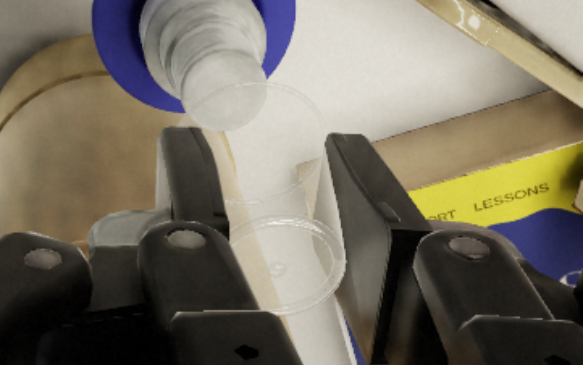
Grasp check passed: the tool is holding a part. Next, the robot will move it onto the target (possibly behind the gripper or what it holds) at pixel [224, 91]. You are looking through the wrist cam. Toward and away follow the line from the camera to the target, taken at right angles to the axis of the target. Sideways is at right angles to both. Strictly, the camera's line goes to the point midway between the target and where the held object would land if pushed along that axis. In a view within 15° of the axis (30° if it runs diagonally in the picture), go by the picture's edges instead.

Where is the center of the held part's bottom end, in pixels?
[249, 143]
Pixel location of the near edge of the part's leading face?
[223, 85]
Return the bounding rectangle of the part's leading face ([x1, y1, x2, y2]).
[173, 79, 326, 202]
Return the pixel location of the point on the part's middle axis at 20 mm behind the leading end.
[265, 215]
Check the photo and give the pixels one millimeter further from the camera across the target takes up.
4.7
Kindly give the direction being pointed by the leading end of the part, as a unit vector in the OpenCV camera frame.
[0.02, -0.57, 0.82]
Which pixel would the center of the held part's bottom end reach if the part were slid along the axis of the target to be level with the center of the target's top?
[232, 103]
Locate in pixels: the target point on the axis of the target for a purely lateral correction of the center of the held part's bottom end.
[240, 131]
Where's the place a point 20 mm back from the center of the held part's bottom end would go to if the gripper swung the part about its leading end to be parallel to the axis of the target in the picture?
[269, 192]
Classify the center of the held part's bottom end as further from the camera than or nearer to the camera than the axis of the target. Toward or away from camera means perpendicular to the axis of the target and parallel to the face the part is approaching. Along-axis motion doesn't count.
Further
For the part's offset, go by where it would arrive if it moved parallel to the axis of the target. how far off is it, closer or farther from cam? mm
farther, 2.9 mm
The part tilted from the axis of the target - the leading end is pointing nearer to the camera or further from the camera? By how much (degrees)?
11 degrees nearer
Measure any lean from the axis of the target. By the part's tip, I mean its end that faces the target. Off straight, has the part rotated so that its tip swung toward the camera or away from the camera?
Toward the camera
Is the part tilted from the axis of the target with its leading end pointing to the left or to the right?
Right
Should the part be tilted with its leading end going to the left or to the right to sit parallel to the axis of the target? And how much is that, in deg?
6 degrees left
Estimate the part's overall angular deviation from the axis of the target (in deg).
13
